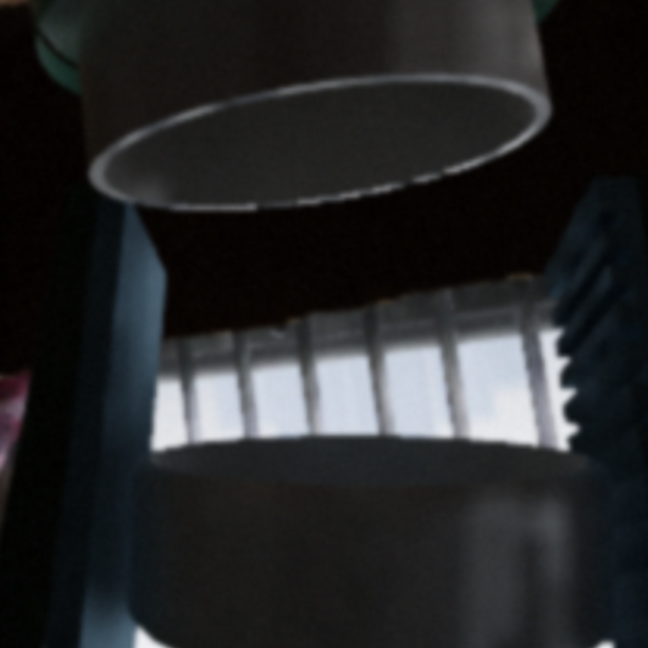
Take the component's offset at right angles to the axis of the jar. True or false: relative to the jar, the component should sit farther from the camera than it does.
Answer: False

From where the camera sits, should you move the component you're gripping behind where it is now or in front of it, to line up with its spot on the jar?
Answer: In front

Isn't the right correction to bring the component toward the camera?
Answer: Yes

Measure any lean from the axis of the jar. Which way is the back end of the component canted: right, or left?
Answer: It's canted left.
